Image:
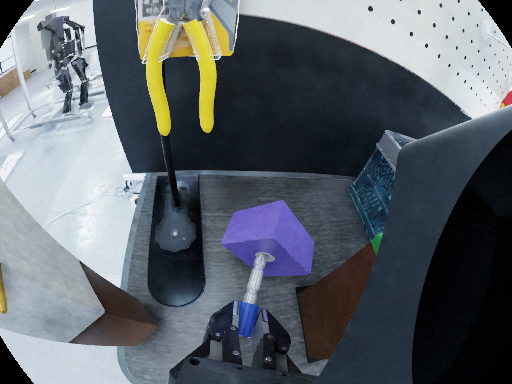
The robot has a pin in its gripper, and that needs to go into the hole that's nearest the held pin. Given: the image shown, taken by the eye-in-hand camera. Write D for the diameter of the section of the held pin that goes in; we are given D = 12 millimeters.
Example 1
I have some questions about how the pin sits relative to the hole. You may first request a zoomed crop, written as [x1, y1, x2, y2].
[210, 210, 310, 310]
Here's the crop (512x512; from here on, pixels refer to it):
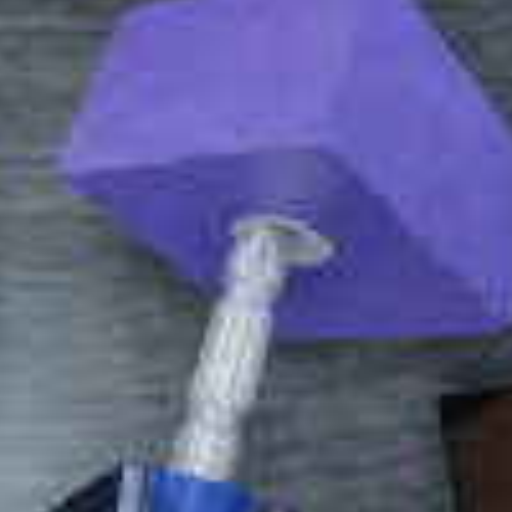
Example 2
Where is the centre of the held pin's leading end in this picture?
[265, 230]
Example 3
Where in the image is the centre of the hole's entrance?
[281, 241]
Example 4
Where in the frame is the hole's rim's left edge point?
[241, 230]
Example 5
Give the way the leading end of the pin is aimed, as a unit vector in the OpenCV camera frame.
[0.24, -0.76, 0.60]
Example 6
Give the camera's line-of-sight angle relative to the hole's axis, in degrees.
66°
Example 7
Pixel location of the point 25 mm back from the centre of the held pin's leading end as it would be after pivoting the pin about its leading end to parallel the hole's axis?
[233, 340]
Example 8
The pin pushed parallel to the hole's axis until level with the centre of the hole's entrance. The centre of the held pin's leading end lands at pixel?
[266, 226]
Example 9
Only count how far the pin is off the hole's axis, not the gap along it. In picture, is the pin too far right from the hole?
No
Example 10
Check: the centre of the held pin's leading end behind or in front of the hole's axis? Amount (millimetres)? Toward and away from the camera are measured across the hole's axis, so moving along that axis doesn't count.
Can't tell exactly from this view: probably between 11.0 mm in front and 1.0 mm behind. A closer look or another angle would help.
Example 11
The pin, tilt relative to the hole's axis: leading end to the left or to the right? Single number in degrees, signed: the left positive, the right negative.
1
